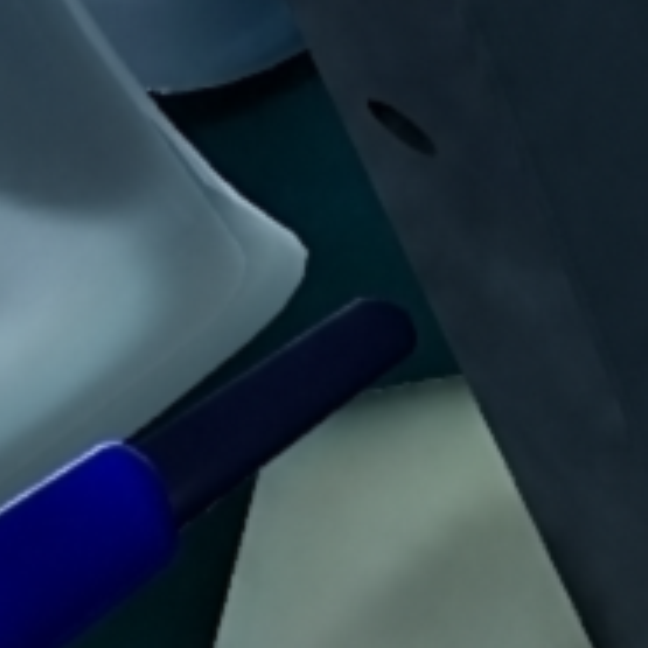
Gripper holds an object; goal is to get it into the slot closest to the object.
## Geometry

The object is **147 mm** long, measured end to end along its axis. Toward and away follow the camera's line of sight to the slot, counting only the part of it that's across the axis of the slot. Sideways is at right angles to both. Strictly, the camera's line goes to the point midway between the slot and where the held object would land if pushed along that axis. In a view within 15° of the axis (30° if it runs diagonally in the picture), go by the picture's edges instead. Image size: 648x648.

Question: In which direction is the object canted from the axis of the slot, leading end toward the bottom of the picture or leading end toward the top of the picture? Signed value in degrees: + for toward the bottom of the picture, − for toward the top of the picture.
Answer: 6
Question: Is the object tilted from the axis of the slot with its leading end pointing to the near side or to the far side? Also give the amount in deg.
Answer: 5° to the far side
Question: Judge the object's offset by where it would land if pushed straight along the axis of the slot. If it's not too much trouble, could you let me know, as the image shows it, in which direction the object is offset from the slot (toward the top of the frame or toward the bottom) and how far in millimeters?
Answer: Toward the bottom of the frame, 10.4 mm
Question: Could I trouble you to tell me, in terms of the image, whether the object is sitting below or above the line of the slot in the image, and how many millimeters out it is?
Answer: Below, 10.4 mm
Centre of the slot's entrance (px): (401,127)
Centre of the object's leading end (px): (407,308)
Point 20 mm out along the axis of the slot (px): (165,305)
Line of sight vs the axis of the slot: 71°
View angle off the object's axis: 71°
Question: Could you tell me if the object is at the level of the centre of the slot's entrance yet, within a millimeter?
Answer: No
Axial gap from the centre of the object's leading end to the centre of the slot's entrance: 6.8 mm
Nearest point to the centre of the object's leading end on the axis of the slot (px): (328,182)
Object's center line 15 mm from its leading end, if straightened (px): (231,461)
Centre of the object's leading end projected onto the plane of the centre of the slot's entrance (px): (477,248)
